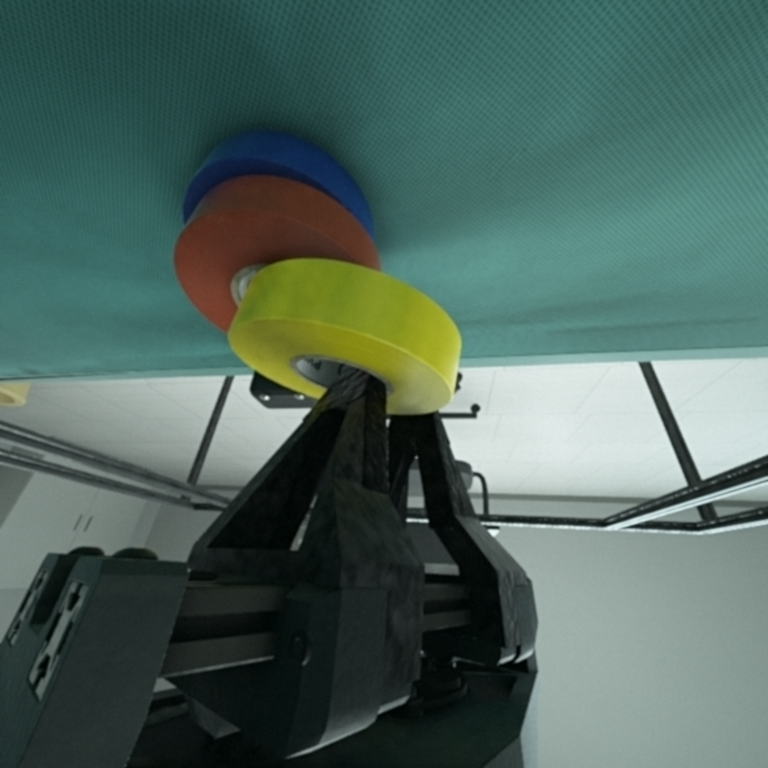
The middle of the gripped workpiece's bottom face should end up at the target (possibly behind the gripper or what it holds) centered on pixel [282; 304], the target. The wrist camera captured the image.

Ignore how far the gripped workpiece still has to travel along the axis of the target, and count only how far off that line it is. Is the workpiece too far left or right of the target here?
right
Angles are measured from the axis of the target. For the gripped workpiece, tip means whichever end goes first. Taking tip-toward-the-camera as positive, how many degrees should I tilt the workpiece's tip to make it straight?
-12.9 degrees
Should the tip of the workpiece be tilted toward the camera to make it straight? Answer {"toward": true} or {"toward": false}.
{"toward": false}
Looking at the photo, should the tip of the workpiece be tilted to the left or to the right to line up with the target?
To the left.
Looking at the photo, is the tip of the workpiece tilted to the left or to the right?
To the right.
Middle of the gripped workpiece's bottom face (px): [355, 332]
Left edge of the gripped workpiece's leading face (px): [249, 295]
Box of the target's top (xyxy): [171, 209, 379, 359]
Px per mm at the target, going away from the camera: 1.7
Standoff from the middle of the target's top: 11 mm
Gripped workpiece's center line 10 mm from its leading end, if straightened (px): [352, 354]
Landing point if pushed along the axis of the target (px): [358, 309]
